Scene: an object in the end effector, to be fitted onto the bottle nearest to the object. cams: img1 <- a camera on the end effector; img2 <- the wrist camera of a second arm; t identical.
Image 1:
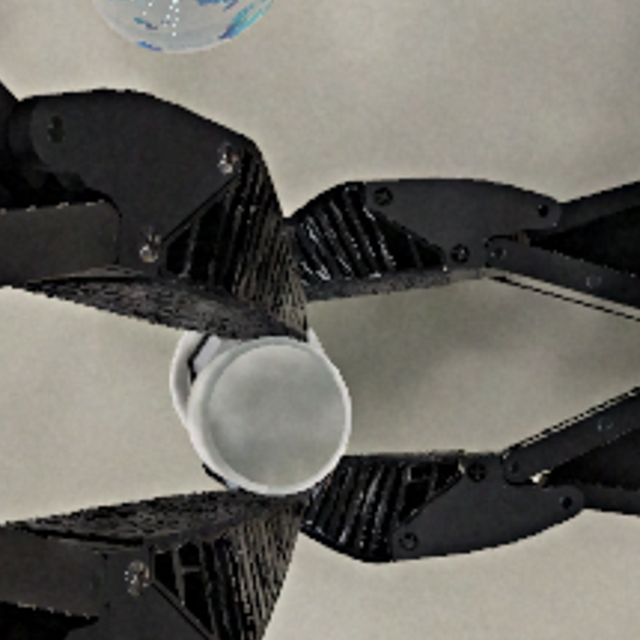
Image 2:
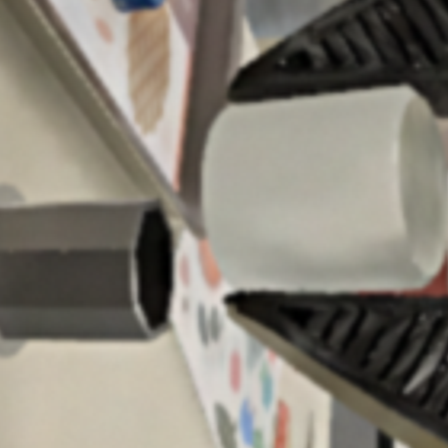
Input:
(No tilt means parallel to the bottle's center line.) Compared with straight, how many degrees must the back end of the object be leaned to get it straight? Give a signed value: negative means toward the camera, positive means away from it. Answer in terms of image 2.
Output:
+11°
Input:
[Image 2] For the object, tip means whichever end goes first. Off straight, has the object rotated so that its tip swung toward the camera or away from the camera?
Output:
Away from the camera
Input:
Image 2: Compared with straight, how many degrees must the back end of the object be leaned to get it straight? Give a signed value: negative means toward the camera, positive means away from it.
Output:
+11°
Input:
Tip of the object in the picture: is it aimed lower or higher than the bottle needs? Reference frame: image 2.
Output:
lower
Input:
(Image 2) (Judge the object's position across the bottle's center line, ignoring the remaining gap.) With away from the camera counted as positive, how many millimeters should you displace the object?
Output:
3 mm
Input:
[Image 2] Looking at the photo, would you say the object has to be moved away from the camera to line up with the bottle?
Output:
Yes
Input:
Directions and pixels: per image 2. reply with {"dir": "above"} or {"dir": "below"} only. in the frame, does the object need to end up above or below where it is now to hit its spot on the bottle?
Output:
{"dir": "below"}
